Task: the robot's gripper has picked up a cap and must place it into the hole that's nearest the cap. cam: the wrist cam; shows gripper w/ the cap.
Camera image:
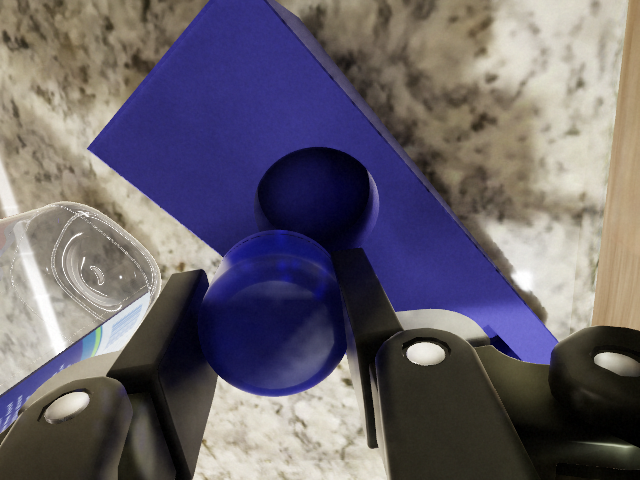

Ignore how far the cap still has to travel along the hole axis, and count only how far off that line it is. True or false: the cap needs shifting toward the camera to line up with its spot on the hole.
True

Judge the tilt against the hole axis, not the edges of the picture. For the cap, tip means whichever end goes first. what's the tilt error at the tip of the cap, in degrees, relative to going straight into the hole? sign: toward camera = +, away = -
-11°

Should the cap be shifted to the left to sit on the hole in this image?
No

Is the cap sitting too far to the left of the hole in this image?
Yes

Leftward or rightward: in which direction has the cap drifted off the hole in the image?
Leftward
